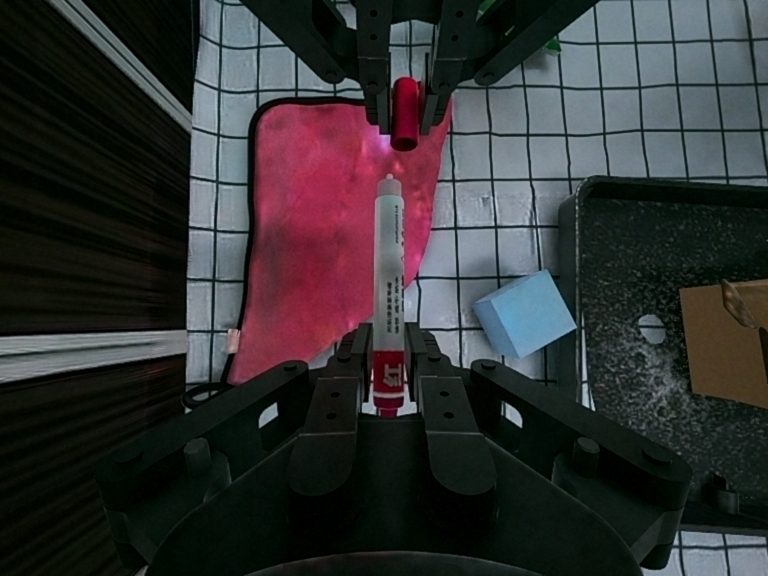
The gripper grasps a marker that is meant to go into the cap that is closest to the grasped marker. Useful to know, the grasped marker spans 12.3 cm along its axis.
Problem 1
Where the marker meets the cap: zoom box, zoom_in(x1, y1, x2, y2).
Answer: zoom_in(300, 90, 480, 270)
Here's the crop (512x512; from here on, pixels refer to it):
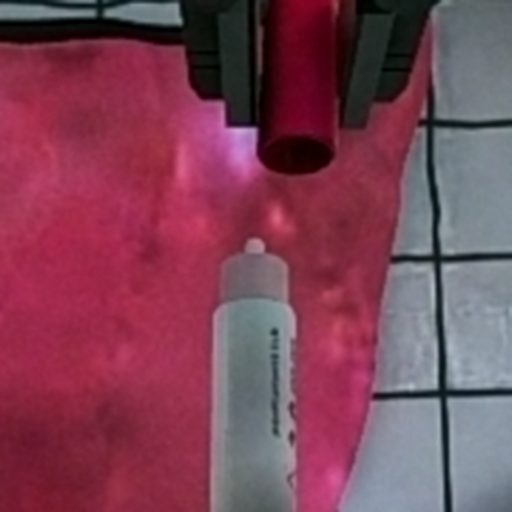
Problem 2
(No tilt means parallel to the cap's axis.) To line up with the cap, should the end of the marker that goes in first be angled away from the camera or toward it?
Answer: toward
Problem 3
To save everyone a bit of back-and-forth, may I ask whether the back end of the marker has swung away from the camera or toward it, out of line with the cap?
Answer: Toward
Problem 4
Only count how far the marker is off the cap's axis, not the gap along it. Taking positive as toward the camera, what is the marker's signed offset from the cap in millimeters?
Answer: +9 mm
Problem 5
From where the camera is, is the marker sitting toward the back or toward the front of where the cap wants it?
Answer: front
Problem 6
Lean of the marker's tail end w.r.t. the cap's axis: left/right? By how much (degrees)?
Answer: Right, 1 deg
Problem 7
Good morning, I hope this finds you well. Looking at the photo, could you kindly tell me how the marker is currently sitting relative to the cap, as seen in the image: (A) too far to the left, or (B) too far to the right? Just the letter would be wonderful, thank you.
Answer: A
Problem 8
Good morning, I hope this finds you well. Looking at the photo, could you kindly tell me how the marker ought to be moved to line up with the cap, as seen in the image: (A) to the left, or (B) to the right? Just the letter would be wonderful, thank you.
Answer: B
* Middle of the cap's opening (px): (296, 156)
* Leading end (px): (254, 239)
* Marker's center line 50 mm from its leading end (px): (253, 497)
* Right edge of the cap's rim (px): (331, 156)
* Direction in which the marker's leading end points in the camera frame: [0.01, -0.98, 0.17]
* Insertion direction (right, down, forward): [0.02, -1.00, 0.09]
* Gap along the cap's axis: 21 mm
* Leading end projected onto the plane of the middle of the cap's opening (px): (256, 131)
